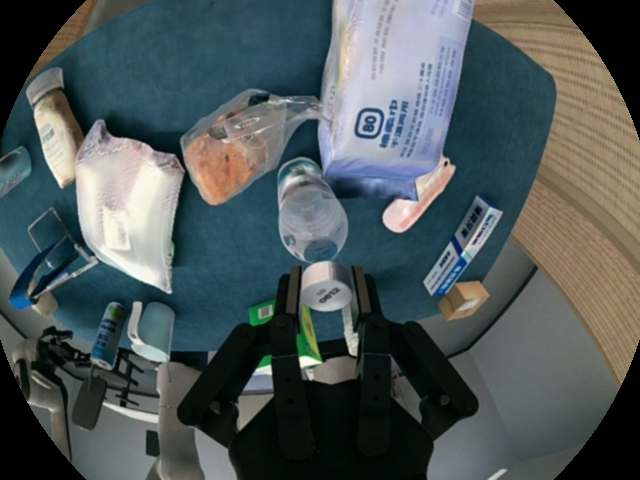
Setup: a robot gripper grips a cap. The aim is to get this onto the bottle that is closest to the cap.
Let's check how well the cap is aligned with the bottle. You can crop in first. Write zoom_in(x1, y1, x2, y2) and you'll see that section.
zoom_in(260, 210, 360, 310)
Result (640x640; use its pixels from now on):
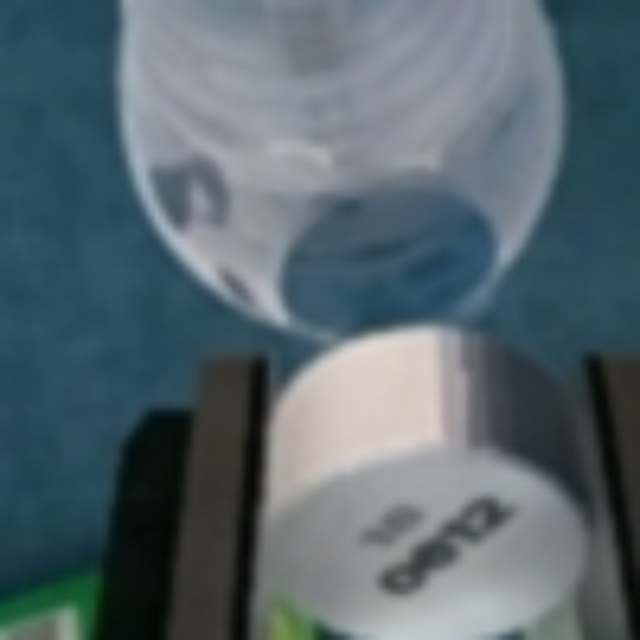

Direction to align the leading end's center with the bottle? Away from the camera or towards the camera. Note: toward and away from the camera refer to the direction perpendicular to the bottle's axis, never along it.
away

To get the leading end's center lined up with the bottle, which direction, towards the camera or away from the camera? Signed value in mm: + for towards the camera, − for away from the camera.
-3.6

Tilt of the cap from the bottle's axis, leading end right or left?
right

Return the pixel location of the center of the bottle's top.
(414, 354)

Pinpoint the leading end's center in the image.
(425, 432)

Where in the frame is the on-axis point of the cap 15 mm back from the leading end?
(430, 553)

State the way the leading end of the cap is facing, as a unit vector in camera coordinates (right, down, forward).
[-0.01, -0.62, 0.79]

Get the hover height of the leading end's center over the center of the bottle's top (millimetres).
14.2 mm

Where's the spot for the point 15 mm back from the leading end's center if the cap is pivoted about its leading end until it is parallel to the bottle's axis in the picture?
(458, 551)

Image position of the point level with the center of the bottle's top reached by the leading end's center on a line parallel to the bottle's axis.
(398, 334)
